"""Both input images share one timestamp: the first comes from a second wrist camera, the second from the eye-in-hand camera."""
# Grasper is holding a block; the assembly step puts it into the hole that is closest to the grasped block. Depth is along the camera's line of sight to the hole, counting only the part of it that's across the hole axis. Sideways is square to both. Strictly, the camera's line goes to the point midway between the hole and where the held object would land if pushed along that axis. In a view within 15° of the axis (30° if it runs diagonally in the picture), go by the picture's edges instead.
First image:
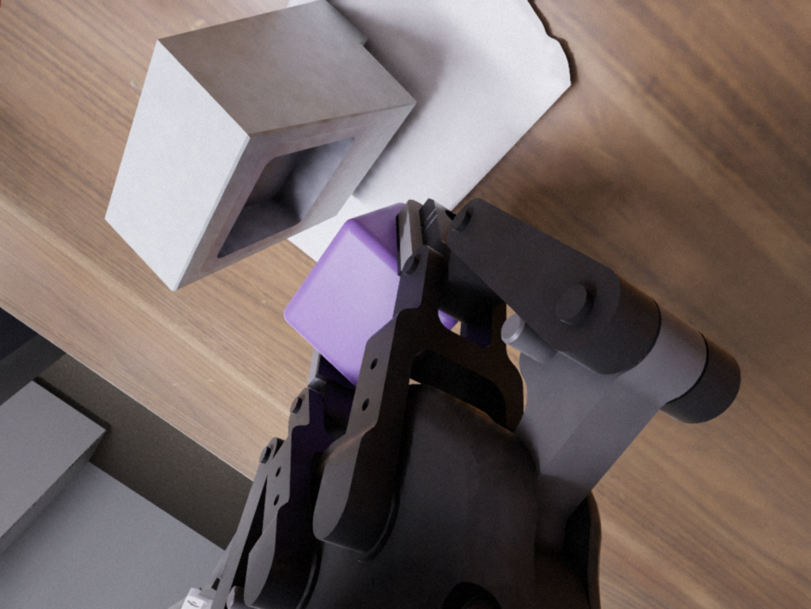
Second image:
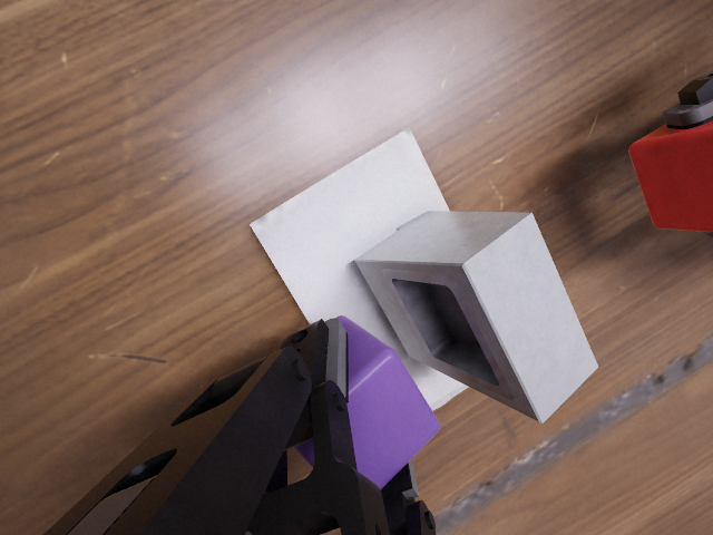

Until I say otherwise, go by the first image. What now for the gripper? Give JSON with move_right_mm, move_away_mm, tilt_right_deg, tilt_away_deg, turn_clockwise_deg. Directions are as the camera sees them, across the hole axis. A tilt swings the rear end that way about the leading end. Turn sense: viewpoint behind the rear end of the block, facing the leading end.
{"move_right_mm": 0.0, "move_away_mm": -0.6, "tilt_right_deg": -4, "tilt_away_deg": 2, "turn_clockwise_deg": -10}
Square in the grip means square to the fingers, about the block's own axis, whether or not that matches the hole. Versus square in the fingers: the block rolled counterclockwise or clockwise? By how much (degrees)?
1° clockwise
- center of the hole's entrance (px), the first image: (287, 196)
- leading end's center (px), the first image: (342, 254)
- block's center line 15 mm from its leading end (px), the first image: (376, 285)
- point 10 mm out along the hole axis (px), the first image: (308, 218)
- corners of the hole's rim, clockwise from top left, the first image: (268, 158), (357, 135), (300, 222), (214, 260)
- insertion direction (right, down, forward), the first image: [-0.69, -0.72, 0.03]
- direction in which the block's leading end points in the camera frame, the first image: [-0.74, -0.67, 0.07]
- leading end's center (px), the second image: (389, 365)
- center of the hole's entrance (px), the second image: (440, 327)
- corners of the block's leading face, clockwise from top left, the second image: (342, 311), (395, 347), (444, 427), (385, 377)
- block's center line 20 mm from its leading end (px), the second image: (350, 401)
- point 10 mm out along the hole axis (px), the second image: (421, 342)
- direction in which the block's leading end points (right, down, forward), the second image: [0.76, -0.59, 0.27]
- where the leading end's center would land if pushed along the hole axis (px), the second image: (439, 326)
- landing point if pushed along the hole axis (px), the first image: (288, 197)
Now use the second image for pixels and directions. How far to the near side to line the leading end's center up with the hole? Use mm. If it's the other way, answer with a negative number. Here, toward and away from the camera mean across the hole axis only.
0.3
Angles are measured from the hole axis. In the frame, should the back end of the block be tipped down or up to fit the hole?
up
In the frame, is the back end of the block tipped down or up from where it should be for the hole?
down
